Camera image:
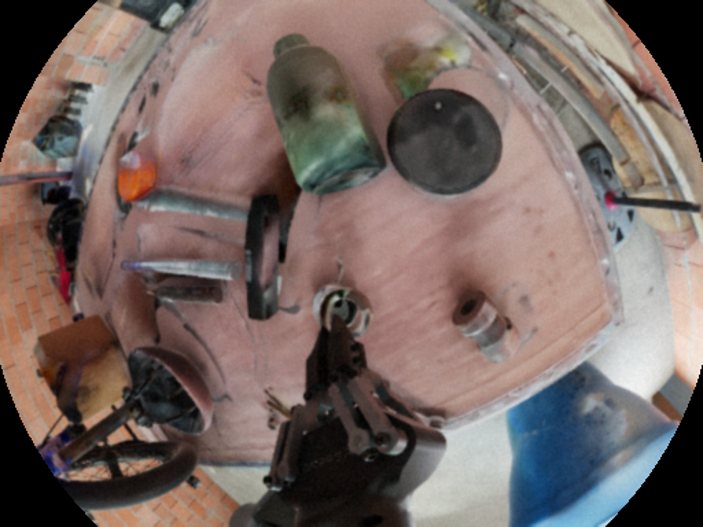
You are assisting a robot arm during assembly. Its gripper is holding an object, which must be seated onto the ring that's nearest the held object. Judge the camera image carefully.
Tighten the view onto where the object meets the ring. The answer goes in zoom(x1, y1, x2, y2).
zoom(290, 250, 430, 390)
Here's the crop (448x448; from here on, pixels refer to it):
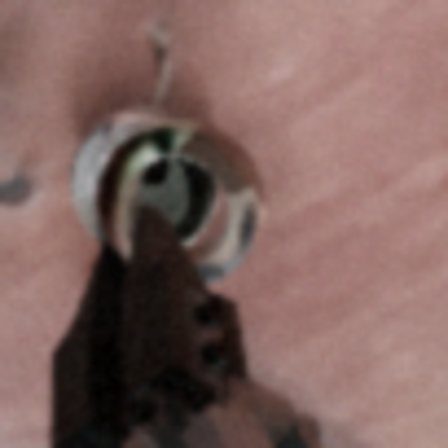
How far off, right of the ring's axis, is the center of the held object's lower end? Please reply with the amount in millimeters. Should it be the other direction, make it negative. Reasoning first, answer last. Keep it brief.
Leading end at (187, 197), ring at (138, 191)
Gap along the axis ≈ 5.5 mm
Pushed straight on, it lands at (193, 189)
Its miss has a component of 55.1 px right
Scale that way ≈ 3.95 px/mm
Offset = 55.1 / 3.95 = 13.9 mm
So: 13.9
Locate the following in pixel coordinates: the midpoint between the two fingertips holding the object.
(129, 218)
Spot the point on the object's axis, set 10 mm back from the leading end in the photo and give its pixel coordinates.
(174, 209)
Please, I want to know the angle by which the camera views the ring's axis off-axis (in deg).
29
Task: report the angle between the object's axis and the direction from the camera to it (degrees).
23
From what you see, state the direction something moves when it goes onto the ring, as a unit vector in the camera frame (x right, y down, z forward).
[0.25, -0.19, 0.95]
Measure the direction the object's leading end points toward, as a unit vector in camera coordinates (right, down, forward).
[0.27, -0.10, 0.96]
